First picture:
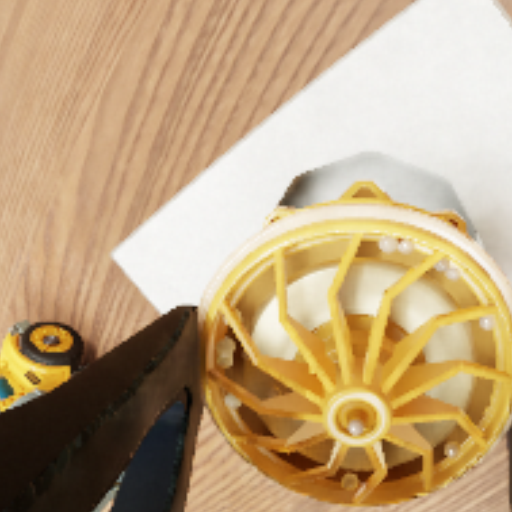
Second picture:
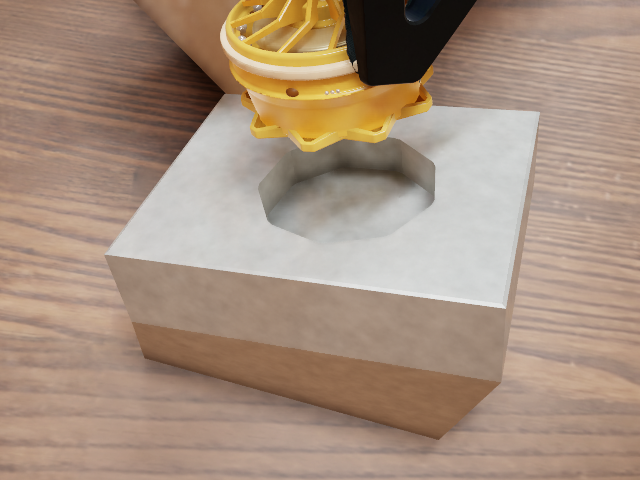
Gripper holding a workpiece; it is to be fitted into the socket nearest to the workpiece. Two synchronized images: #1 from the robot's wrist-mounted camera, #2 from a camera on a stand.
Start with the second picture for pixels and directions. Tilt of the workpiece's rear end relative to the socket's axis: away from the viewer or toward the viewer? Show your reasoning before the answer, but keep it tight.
If it were straight, the workpiece would be seen about 60° from end-on
It's seen about 59° from end-on
Its rear end leans 60 - 59 = 1° toward the viewer, so its leading end points away from the viewer
Final answer: toward

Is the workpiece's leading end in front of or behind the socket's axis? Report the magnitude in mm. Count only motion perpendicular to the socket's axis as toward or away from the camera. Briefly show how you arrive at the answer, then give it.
The second picture: leading end at [338, 96], socket at [347, 184]
The first picture: leading end at [363, 317], socket at [369, 264]
Let g be the gap along the axis, d the offset away from the second picture's camera, and s the offset to the right in the second picture
s ≈ 0.3 mm
In the second picture it looks 22.8 mm out along the axis: 0.8 g + 0.59 d = 22.8
In the first picture it looks -0.4 mm across the axis (right is positive): 0.88 d - 0.47 s = -0.4
Solving: g = 28.7 mm, d = -0.3 mm
Final answer: in front, 0.3 mm

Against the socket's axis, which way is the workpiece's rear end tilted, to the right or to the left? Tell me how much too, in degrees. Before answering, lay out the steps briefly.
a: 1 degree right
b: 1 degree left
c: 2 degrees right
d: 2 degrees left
Leading end at [338, 96]
20 mm back along its center line: [326, 25]
If it were straight, that would be at [329, 23]
The difference has a component of 3.3 px to the left
At about 4.14 px/mm, that's 3.3 / 4.14 = 0.8 mm
Its rear end leans asin(0.8 / 20) = 2° that way, so its leading end points to the right
Final answer: d
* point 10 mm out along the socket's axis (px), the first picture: [368, 280]
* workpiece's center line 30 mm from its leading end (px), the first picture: [355, 396]
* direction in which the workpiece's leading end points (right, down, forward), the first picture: [0.00, -0.17, 0.99]
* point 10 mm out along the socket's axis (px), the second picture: [343, 154]
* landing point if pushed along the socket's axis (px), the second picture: [348, 184]
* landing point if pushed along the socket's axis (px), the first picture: [367, 264]
